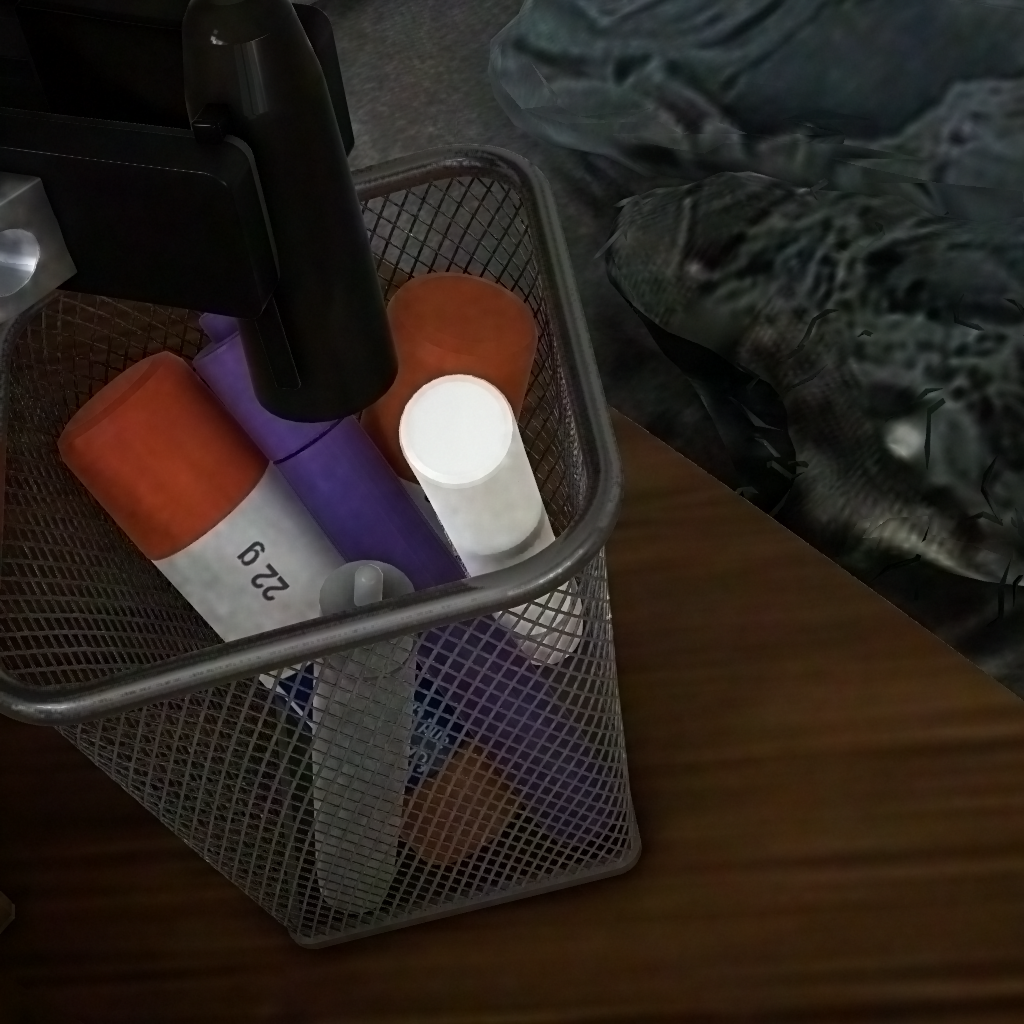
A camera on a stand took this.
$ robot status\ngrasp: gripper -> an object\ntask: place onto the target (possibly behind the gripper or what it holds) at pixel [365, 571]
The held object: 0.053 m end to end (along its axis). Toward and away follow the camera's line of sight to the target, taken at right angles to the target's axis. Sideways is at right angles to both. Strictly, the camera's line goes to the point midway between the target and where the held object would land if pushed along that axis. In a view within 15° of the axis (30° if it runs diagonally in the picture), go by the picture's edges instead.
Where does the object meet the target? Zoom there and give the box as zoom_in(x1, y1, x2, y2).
zoom_in(0, 70, 540, 610)
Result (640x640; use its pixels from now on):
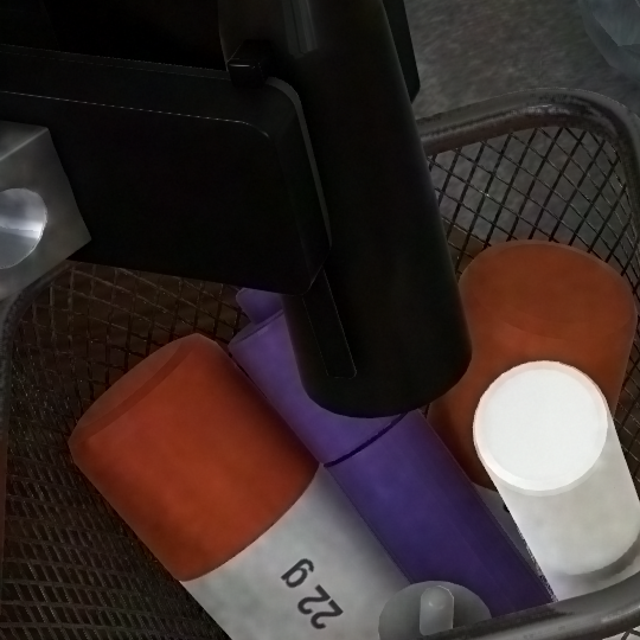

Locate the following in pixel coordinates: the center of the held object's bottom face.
(387, 362)

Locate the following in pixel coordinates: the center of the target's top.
(432, 593)

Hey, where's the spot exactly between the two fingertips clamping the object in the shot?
(346, 114)

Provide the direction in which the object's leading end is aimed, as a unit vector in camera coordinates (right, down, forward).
[0.13, 0.72, 0.68]

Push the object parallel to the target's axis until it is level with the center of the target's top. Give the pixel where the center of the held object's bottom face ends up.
(494, 593)

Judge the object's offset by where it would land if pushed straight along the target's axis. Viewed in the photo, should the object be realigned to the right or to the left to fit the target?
Left

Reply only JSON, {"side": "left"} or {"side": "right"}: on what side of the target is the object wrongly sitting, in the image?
{"side": "right"}

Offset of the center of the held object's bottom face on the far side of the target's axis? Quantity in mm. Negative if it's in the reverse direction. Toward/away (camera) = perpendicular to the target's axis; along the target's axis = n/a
-4

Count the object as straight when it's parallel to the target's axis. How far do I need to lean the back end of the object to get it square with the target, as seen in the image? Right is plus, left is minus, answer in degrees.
-8.6°

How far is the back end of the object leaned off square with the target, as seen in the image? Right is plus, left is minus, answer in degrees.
8.6°

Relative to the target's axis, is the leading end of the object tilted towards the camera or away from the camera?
towards

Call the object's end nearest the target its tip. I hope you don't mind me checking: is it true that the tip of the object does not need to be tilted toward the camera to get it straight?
Yes

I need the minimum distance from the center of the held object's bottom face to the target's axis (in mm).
8
